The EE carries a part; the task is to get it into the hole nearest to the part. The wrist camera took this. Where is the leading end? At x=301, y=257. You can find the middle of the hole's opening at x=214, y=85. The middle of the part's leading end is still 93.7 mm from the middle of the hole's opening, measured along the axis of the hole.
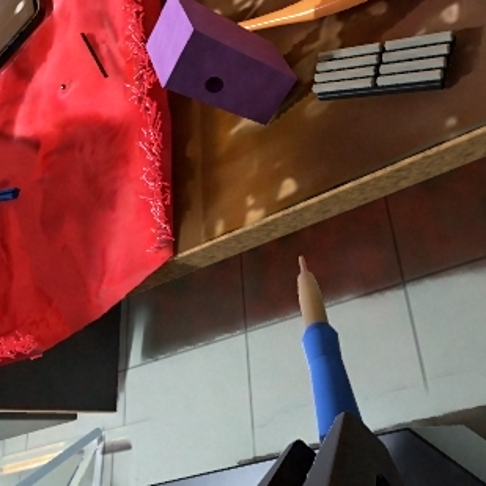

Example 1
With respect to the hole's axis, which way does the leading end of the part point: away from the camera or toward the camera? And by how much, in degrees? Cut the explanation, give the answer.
away, 11°

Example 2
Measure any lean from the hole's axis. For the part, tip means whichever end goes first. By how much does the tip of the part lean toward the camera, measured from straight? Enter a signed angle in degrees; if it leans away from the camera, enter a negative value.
-11°

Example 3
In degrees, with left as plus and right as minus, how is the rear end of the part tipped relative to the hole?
+10°

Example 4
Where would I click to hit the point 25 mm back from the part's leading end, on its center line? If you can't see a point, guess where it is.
x=316, y=322

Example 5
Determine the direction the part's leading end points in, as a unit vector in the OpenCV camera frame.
[-0.23, -0.71, 0.67]

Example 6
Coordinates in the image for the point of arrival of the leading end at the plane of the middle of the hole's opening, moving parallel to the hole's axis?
x=213, y=84

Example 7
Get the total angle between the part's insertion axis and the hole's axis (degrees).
15°
